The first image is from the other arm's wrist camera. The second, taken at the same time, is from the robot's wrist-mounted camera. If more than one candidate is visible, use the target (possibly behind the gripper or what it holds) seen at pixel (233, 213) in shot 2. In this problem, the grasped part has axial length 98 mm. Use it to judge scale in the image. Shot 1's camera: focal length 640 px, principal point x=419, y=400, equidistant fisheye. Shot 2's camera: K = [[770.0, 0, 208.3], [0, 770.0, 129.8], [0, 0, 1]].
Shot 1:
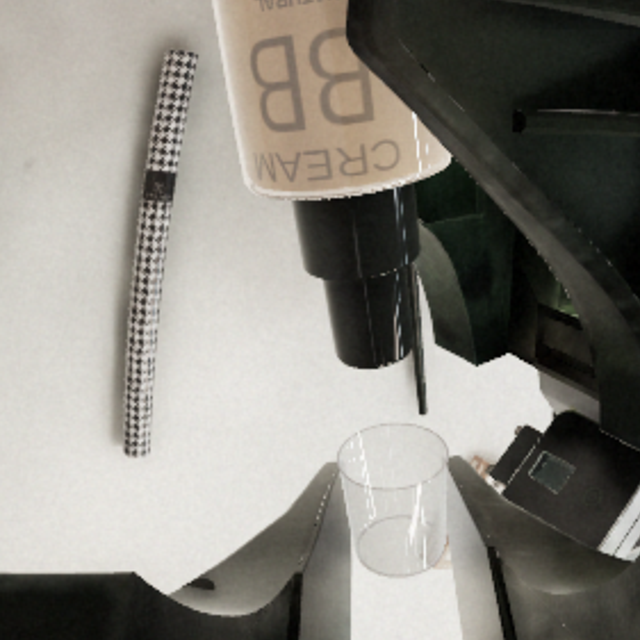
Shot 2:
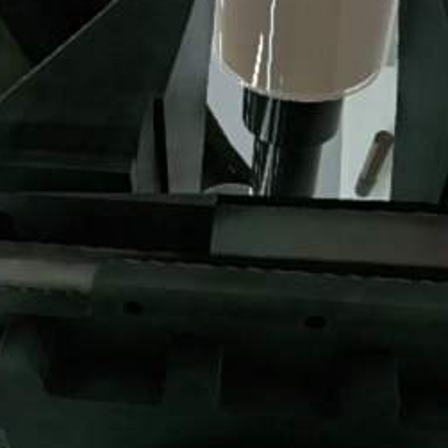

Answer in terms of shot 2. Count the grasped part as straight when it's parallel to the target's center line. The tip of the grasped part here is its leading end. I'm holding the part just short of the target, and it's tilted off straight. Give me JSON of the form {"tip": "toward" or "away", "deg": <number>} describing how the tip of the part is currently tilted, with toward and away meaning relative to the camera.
{"tip": "toward", "deg": 4}

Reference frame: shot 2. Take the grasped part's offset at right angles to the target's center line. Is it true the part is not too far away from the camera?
Yes

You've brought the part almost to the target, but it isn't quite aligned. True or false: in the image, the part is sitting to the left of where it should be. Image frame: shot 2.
False
